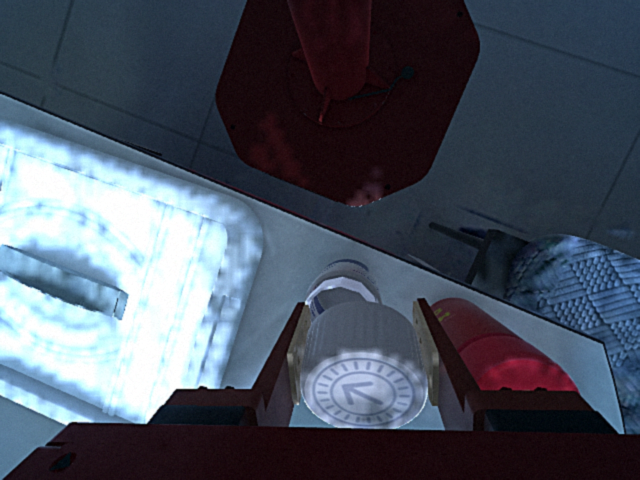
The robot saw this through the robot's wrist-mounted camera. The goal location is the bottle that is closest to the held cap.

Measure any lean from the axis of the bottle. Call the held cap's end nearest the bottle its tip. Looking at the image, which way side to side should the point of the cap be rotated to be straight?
Right
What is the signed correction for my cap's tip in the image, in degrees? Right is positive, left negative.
3°
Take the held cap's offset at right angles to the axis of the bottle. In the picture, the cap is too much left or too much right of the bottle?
Too much right
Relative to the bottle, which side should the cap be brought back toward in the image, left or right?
Left
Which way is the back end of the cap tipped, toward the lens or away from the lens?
Away from the lens
